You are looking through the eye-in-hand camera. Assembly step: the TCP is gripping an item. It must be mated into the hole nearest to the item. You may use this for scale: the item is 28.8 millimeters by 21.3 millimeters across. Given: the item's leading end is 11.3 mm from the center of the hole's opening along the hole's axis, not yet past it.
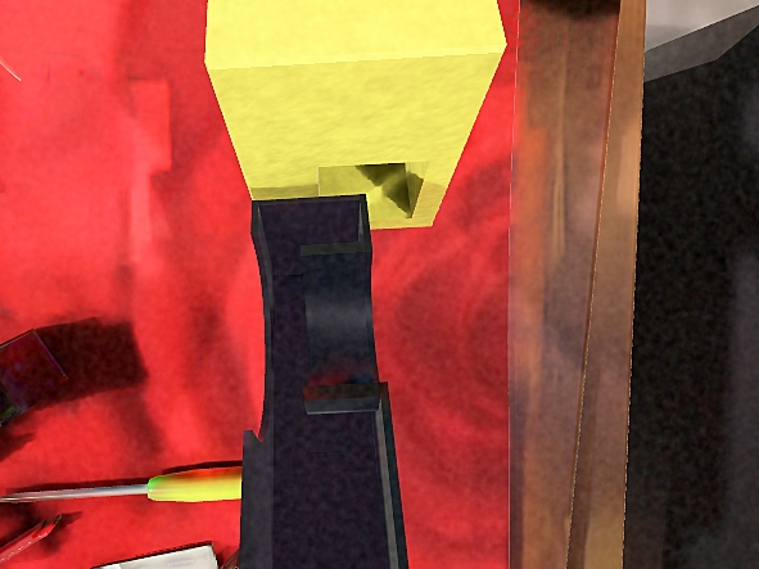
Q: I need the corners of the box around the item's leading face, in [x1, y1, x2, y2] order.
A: [251, 193, 366, 274]
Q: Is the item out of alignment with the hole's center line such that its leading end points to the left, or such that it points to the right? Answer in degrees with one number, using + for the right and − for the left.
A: -1
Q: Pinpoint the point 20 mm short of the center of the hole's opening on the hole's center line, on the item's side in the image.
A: (377, 282)
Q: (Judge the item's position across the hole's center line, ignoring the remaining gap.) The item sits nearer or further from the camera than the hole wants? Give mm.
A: Nearer, 5.6 mm.
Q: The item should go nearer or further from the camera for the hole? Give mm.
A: Further, 5.6 mm.
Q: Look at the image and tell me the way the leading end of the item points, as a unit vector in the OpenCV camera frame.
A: [-0.03, -0.81, 0.59]
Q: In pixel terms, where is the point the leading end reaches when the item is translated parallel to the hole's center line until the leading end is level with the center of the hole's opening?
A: (310, 188)
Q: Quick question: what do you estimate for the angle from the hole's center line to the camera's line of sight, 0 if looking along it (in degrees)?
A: 66 degrees
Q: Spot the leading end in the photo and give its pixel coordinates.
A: (312, 238)
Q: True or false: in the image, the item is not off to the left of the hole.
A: False
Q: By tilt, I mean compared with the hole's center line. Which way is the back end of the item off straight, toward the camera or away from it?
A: Toward the camera, by 12°.
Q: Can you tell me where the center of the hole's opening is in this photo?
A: (369, 195)
